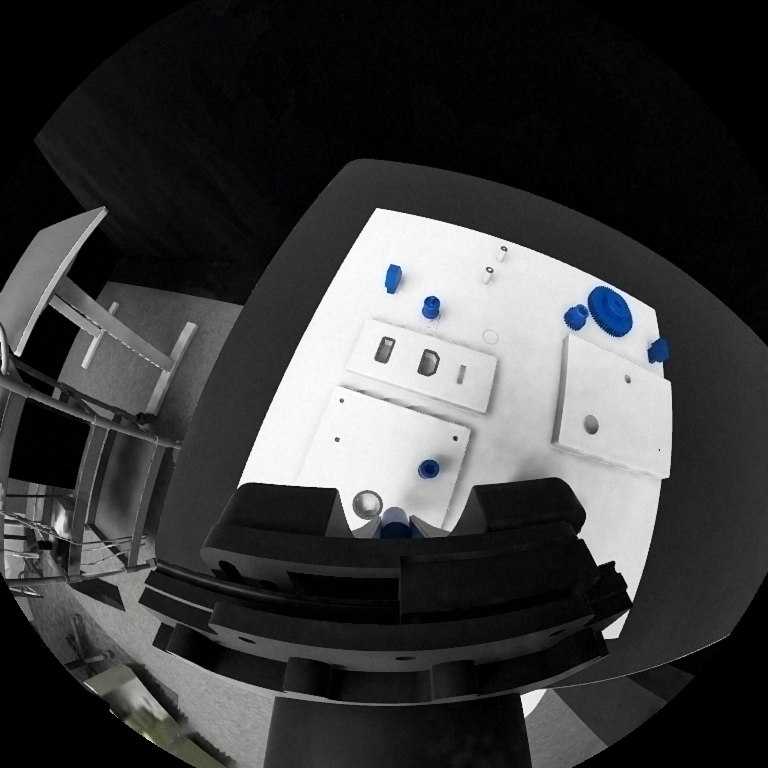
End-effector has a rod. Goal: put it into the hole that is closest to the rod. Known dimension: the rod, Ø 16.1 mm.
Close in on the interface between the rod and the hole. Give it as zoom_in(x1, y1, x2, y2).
zoom_in(360, 450, 480, 570)
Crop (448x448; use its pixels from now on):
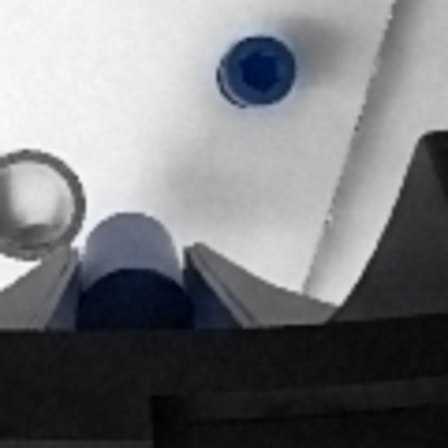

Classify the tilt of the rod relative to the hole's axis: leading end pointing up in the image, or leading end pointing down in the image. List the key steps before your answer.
Leading end at (129, 255)
30 mm back along its center line: (132, 293)
If it were straight, that would be at (130, 277)
The difference has a component of 16.2 px down in the image
At about 6.49 px/mm, that's 16.2 / 6.49 = 2.5 mm
Its tail end leans asin(2.5 / 30) = 5° that way, so its leading end points up in the image
Answer: Up

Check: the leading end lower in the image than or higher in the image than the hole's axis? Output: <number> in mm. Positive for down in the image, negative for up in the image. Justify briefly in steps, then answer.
Leading end at (129, 255), hole at (28, 205)
Gap along the axis ≈ 17.4 mm
Pushed straight in, it lands at (128, 245)
Its miss has a component of 39.5 px down in the image
Scale that way ≈ 5.11 px/mm
Offset = 39.5 / 5.11 = 7.7 mm
Answer: +7.7

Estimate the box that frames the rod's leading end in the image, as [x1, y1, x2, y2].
[83, 211, 175, 298]

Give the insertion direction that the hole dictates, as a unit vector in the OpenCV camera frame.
[0.03, 0.34, 0.94]

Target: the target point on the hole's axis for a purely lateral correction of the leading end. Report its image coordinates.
(20, 211)

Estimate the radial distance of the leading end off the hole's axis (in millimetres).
20.5 mm
